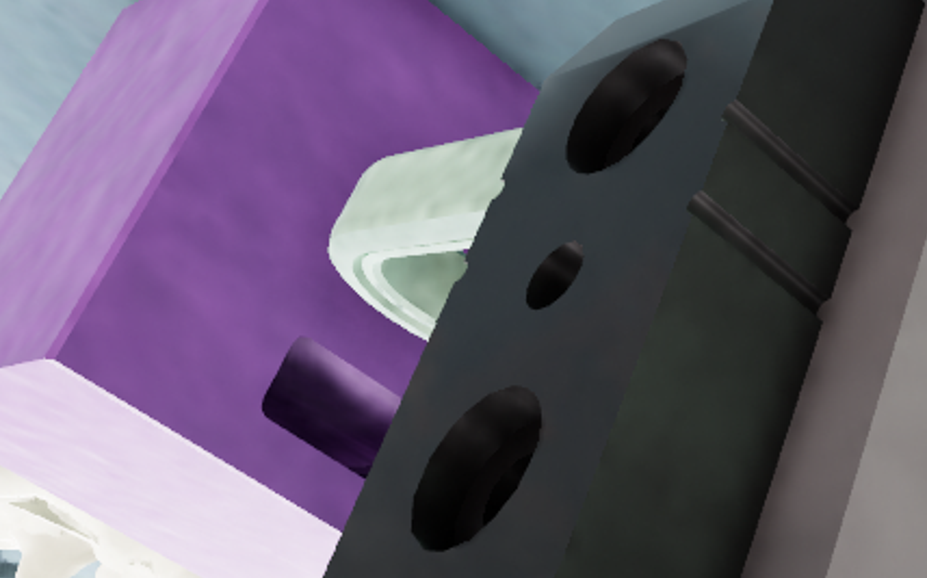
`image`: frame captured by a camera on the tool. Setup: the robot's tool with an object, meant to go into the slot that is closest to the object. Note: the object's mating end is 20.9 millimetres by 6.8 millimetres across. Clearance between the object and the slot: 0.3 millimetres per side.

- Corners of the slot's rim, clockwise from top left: (299, 330), (497, 461), (461, 539), (256, 411)

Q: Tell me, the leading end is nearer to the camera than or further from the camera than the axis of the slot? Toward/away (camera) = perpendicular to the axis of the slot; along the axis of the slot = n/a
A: Nearer
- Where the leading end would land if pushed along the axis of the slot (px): (296, 302)

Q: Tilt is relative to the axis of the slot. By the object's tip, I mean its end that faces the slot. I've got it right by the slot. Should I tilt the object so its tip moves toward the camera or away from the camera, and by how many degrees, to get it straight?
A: Tip toward the camera, 2°

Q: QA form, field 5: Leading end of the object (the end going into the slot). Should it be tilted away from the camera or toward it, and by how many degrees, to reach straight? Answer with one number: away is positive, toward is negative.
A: -2°

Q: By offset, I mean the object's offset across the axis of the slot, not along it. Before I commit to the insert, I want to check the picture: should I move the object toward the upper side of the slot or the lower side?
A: Move it toward the lower side in the picture.
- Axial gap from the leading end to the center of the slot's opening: 16.3 mm
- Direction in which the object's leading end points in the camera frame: [-0.66, 0.06, 0.75]
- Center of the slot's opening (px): (382, 437)
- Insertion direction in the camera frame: [-0.67, 0.13, 0.73]
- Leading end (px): (404, 279)
